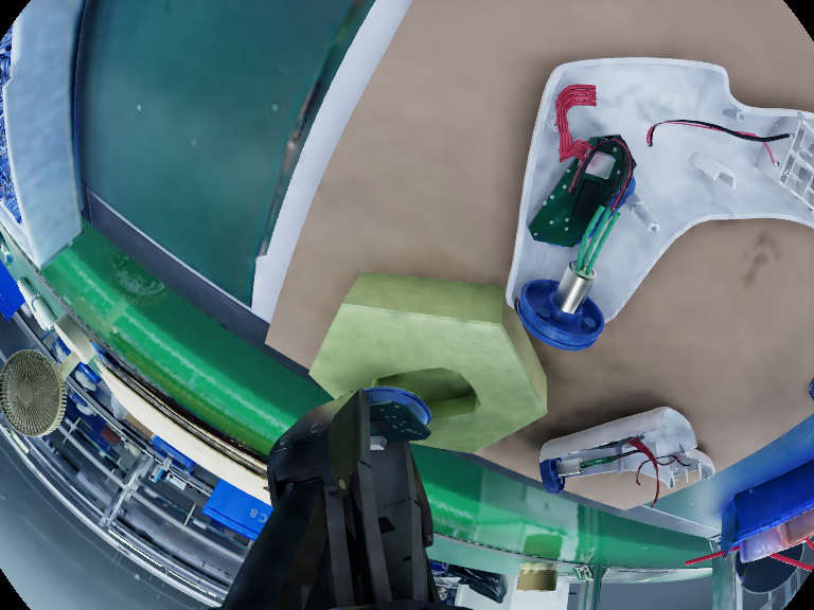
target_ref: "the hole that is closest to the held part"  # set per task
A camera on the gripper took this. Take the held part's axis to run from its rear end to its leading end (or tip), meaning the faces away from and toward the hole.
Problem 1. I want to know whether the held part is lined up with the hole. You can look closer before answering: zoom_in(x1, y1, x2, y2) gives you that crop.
zoom_in(280, 220, 560, 500)
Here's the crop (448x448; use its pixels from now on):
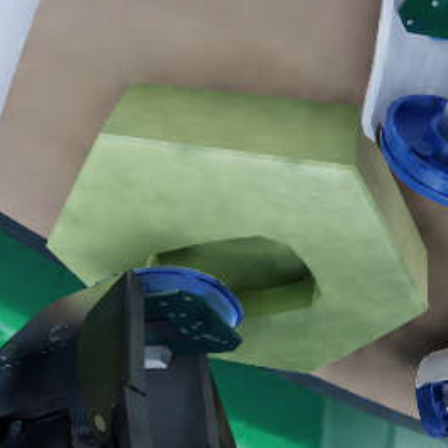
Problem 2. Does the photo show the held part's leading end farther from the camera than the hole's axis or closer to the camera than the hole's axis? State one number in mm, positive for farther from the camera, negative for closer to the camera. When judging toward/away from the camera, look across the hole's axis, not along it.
+9.9
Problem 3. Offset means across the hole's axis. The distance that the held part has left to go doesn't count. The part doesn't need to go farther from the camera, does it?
No, it doesn't.
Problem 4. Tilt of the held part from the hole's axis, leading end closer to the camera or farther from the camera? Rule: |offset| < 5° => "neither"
neither
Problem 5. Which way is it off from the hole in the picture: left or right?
Left
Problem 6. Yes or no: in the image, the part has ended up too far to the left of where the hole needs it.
Yes
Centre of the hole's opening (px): [225, 284]
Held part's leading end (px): [164, 298]
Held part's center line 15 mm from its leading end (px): [148, 341]
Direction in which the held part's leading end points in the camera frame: [0.25, -0.61, 0.75]
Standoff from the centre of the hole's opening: 4.8 mm
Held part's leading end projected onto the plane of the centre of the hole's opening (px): [169, 285]
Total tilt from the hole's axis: 1°
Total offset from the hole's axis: 18.2 mm
